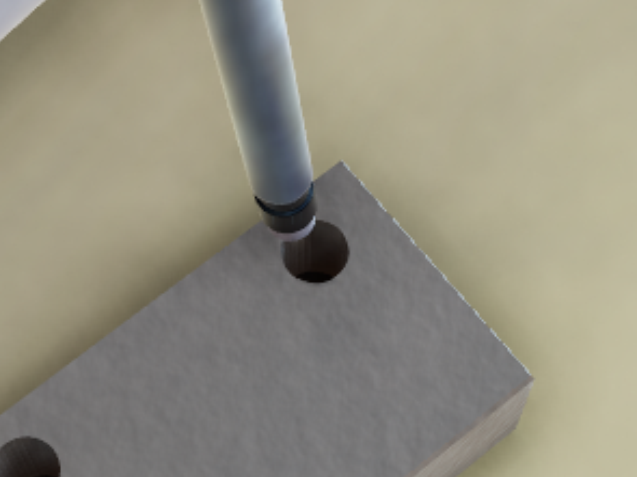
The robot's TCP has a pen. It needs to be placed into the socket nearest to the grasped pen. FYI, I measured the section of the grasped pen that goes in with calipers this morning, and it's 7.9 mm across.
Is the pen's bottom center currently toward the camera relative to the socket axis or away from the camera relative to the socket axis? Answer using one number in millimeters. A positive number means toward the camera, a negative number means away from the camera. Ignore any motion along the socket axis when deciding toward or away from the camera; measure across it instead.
-1.3
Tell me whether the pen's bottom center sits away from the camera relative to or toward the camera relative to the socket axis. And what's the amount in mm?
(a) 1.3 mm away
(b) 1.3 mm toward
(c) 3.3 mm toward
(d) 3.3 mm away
a
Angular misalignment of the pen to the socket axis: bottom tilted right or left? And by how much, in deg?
right, 4 degrees
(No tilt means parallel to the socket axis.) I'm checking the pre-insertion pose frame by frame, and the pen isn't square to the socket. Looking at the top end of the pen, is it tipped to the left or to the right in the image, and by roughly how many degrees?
To the left, about 4°
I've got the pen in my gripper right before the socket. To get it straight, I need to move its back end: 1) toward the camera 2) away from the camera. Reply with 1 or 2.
2
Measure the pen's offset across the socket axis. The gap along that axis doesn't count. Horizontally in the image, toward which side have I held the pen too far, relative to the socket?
The left.
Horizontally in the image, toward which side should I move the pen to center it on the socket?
The right.
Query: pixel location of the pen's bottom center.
(290,219)
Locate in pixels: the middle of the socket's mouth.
(314,251)
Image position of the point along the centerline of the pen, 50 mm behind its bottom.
(256,68)
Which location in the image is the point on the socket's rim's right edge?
(349,251)
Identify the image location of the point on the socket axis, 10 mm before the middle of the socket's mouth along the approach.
(315,224)
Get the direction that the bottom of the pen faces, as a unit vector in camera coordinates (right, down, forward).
[0.07, 0.35, 0.93]
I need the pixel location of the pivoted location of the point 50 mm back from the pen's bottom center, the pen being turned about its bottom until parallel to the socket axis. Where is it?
(289,50)
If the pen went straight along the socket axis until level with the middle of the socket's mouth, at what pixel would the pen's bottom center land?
(290,242)
